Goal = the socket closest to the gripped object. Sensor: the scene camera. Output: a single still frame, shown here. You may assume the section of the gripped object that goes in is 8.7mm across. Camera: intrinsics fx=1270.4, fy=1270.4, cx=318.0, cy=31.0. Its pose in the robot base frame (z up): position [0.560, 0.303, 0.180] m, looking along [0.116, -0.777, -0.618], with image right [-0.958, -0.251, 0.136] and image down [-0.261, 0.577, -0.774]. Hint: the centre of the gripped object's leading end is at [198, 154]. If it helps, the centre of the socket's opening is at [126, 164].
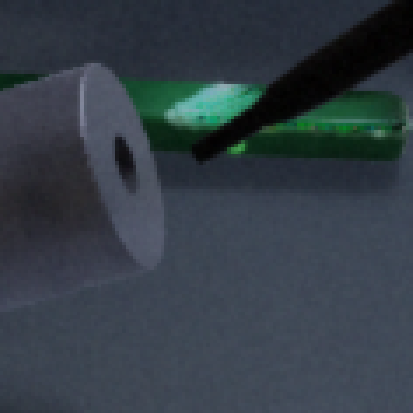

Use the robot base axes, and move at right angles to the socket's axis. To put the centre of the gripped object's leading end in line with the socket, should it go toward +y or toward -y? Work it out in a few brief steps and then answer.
Move toward the bottom of the picture ≈ -1.6 mm, along [-0.52, 0.53, -0.67]
Move away from the viewer ≈ 1.2 mm, along [-0.01, -0.79, -0.62]
y: -1.6 × 0.53 + 1.2 × -0.79 = -1.8 mm
=> -y

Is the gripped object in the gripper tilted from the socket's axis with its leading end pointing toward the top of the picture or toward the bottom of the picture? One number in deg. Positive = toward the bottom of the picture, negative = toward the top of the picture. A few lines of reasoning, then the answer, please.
Leading end at [198, 154]
30 mm back along its center line: [342, 64]
If it were straight, that would be at [368, 105]
The difference has a component of 45.7 px toward the top of the picture
At about 6.11 px/mm, that's 45.7 / 6.11 = 7.5 mm
Its tail end leans asin(7.5 / 30) = 14° that way, so its leading end points toward the bottom of the picture
=> 14

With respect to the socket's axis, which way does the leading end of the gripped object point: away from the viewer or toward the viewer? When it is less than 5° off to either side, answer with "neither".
away

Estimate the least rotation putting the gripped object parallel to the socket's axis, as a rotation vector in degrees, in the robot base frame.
[6, -18, -1]

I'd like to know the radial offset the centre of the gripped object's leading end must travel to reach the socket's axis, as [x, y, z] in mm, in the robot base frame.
[0.8, -1.8, 0.3]

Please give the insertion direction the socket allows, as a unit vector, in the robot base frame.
[0.85, 0.31, -0.42]

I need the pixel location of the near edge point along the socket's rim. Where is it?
[117, 167]

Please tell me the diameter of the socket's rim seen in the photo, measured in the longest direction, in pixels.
62 px

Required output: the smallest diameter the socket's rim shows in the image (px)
18 px

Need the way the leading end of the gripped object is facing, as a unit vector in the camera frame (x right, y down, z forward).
[-0.81, 0.51, 0.29]

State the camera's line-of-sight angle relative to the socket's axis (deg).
74°

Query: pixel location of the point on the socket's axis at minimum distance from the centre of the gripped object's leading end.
[197, 144]

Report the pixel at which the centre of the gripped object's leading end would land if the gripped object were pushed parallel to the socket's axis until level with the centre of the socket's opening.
[127, 174]

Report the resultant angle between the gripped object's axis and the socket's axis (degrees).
19°
